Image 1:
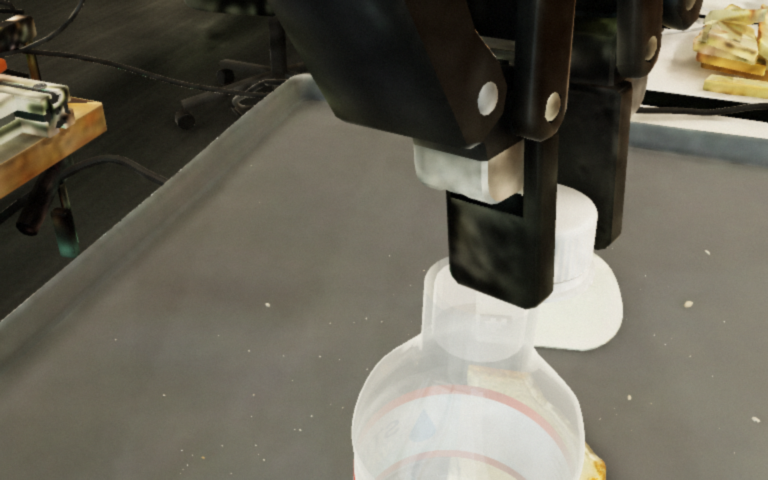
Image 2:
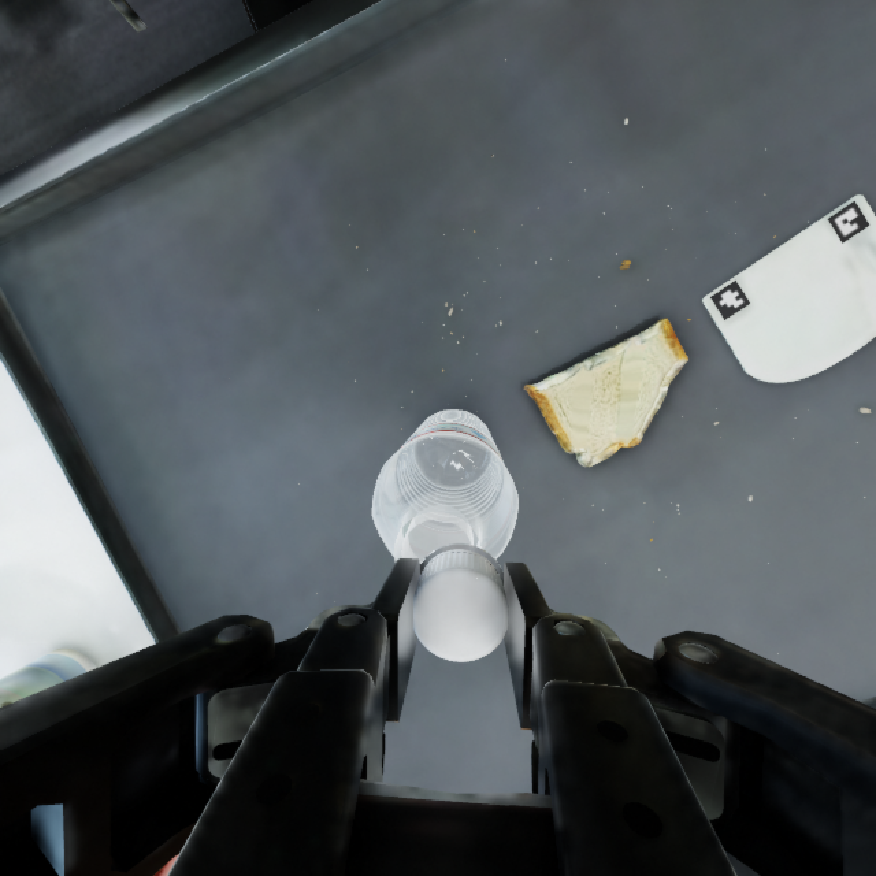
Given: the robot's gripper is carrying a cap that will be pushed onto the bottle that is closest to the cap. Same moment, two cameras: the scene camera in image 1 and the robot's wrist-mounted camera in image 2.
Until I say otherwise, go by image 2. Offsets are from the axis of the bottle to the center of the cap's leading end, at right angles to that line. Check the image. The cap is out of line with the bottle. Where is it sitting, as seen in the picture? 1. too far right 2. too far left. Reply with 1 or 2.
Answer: 1

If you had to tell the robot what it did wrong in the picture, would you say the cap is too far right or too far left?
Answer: I'd say it's too far right.

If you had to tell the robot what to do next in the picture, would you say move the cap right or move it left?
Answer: I'd say move it left.

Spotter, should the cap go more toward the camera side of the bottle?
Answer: Yes

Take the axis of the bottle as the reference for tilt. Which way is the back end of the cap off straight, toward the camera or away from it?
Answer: Toward the camera, by 4°.

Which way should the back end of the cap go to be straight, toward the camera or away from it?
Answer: Away from the camera, by 4°.
